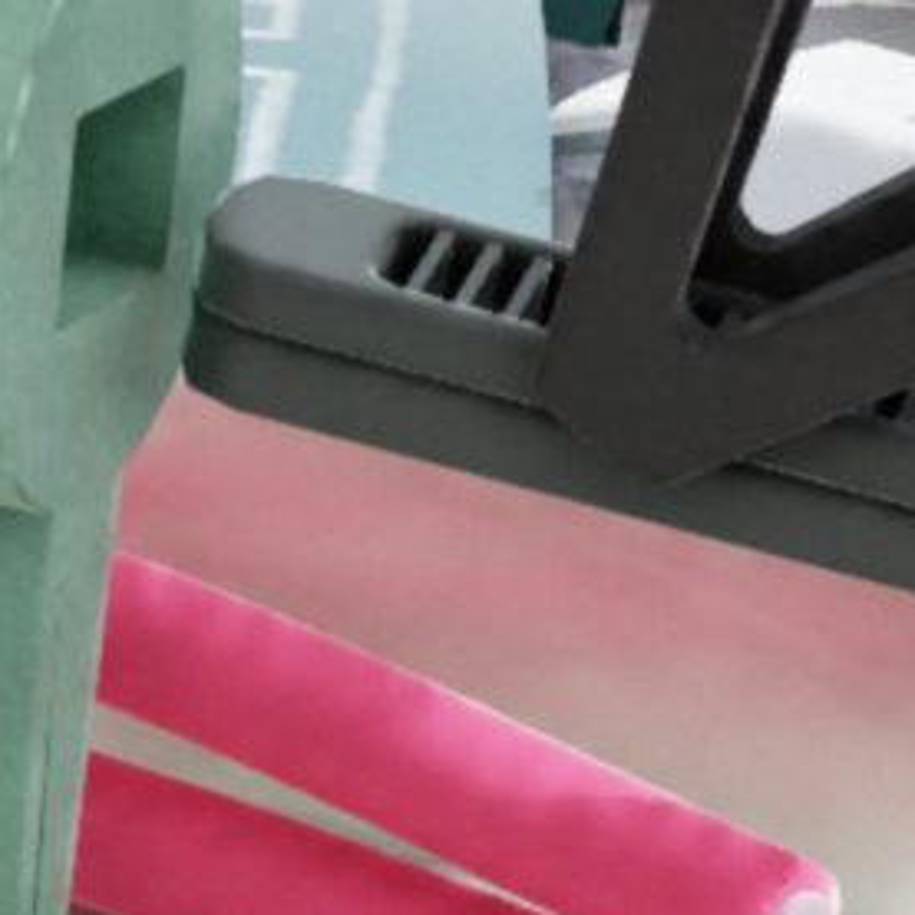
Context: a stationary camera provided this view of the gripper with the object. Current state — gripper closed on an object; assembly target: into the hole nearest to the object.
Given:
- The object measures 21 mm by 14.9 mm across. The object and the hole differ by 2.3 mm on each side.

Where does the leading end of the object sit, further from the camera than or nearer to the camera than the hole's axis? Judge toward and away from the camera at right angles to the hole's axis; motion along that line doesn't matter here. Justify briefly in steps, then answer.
Leading end at [201, 273], hole at [121, 196]
Gap along the axis ≈ 6.6 mm
Pushed straight in, it lands at [131, 258]
Its miss has a component of 22.6 px further from the camera
Scale that way ≈ 3.85 px/mm
Offset = 22.6 / 3.85 = 5.9 mm
Answer: further
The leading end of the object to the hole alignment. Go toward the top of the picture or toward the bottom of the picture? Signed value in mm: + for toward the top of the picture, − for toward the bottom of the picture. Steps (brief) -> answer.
Leading end at [201, 273], hole at [121, 196]
Gap along the axis ≈ 6.6 mm
Pushed straight in, it lands at [131, 258]
Its miss has a component of 59.2 px toward the bottom of the picture
Scale that way ≈ 11.26 px/mm
Offset = 59.2 / 11.26 = 5.3 mm
Answer: 5.3
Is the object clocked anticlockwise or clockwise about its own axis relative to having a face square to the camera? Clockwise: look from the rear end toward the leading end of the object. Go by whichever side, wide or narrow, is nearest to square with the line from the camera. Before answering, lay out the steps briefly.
Across its leading end, its midline runs from [187, 347] to [214, 198]
Square to the camera, that would run from [179, 354] to [222, 192]
So it's rolled about 26° anticlockwise
Answer: anticlockwise
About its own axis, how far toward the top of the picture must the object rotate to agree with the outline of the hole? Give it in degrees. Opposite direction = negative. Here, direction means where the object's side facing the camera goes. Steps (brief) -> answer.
Across its leading end, its midline runs from [187, 347] to [214, 198]
Matched to the hole, that would run from [184, 351] to [217, 195]
So it's rolled about 8° toward the bottom of the picture
Answer: 8
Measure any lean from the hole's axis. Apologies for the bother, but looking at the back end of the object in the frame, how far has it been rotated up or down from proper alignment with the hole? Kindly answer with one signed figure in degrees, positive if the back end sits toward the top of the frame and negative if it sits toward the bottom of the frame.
-3°
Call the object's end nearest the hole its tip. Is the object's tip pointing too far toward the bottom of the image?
No
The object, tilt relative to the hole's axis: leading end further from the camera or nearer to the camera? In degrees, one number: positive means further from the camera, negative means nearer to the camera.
-9
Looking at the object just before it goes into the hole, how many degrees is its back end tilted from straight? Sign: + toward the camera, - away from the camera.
-9°
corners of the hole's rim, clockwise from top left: [76, 118], [187, 61], [165, 270], [54, 334]
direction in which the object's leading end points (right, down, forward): [-0.96, -0.26, 0.08]
